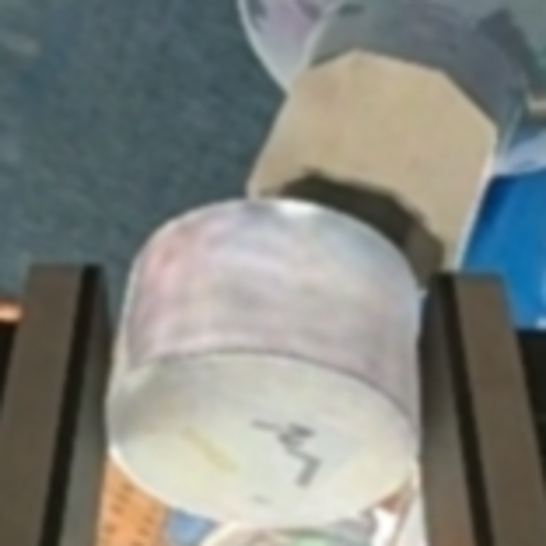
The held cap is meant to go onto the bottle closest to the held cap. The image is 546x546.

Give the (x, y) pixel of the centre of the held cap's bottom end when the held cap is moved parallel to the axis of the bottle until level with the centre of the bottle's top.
[303, 223]
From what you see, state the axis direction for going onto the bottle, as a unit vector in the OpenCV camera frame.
[0.32, -0.79, 0.52]
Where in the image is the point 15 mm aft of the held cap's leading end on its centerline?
[264, 400]
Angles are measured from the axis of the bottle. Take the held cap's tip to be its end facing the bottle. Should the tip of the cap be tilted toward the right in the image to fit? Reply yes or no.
yes
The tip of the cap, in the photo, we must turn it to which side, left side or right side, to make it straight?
right
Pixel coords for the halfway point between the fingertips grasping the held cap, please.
[265, 372]
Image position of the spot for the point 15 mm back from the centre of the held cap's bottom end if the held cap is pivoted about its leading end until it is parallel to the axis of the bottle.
[228, 405]
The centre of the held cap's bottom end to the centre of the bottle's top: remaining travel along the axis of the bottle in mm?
9.8 mm
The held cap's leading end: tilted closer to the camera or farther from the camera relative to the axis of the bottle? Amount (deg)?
13° farther
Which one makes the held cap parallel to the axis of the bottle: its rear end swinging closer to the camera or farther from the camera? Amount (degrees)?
13° farther
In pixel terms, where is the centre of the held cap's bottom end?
[275, 291]
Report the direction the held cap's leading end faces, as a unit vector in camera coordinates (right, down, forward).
[0.05, -0.73, 0.68]
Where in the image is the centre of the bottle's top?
[348, 240]
